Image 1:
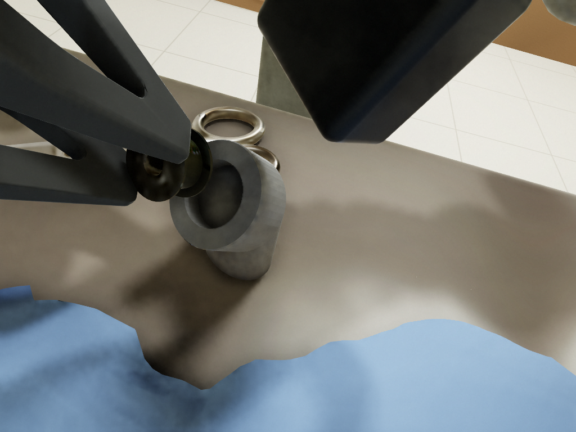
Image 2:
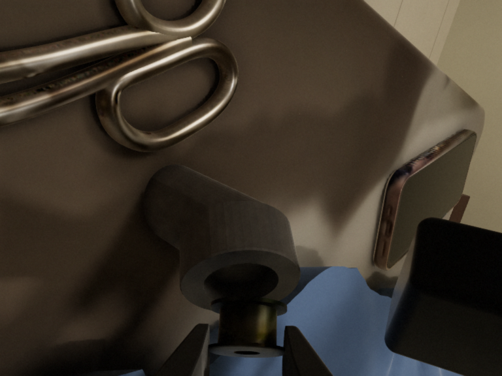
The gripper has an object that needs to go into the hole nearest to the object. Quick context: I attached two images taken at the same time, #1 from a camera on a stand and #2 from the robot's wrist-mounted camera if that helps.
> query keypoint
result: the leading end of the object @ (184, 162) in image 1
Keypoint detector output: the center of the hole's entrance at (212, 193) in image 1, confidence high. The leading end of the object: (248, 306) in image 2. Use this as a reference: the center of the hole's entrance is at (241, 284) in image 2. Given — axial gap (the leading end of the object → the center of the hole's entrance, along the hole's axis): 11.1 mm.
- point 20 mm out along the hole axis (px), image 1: (166, 179)
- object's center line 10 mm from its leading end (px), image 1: (158, 163)
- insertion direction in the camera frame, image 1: [0.40, 0.13, 0.91]
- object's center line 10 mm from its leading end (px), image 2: (247, 345)
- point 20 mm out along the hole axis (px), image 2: (248, 351)
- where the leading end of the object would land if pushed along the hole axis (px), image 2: (244, 270)
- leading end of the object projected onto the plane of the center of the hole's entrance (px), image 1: (207, 171)

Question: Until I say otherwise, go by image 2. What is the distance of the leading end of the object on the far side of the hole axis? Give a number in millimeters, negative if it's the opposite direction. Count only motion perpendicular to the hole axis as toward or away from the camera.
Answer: -8

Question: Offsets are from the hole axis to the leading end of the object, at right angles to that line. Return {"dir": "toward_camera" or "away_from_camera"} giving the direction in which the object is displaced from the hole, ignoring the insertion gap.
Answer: {"dir": "toward_camera"}

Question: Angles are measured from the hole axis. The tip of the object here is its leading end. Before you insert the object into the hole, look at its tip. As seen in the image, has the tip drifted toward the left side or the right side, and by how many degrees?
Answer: The right side, 9 degrees

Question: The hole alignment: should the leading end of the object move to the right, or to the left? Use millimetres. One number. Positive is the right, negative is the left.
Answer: -1

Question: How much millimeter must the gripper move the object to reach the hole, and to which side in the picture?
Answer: 1 mm to the left

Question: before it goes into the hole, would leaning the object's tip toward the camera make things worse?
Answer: yes

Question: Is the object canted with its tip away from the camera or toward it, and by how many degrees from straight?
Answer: Tip toward the camera, 14°

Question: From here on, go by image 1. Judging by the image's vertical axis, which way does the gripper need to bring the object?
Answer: Down
